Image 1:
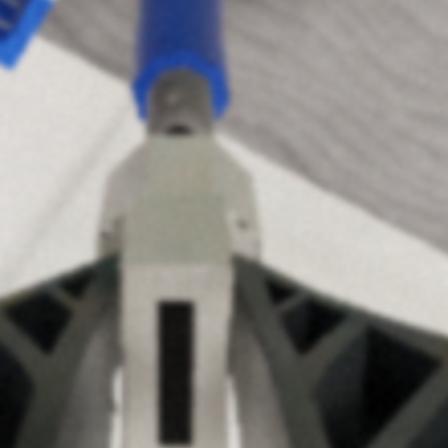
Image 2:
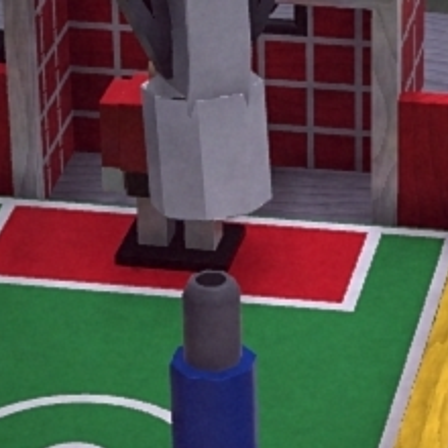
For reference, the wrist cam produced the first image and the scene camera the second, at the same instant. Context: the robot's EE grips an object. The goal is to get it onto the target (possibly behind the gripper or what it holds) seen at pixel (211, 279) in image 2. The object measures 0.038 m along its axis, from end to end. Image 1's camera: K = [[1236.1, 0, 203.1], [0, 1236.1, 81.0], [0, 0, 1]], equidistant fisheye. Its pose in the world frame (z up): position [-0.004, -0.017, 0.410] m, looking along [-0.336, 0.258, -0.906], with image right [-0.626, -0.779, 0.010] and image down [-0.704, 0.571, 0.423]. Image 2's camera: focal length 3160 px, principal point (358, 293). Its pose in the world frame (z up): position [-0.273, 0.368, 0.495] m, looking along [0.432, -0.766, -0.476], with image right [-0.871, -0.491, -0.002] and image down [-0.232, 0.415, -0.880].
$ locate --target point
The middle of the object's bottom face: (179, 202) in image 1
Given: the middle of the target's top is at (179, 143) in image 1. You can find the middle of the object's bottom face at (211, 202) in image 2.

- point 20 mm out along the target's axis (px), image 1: (178, 232)
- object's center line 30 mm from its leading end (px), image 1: (176, 330)
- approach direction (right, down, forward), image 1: [-0.01, -0.42, 0.91]
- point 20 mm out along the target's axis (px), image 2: (207, 154)
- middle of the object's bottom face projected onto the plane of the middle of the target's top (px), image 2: (213, 281)
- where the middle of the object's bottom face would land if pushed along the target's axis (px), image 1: (180, 148)

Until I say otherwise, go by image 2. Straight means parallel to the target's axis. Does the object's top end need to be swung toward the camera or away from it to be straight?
The top end needs to be swung toward the camera.

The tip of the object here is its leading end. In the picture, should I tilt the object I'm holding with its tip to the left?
Yes

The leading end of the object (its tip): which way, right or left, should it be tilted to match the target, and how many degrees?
Left, 3°
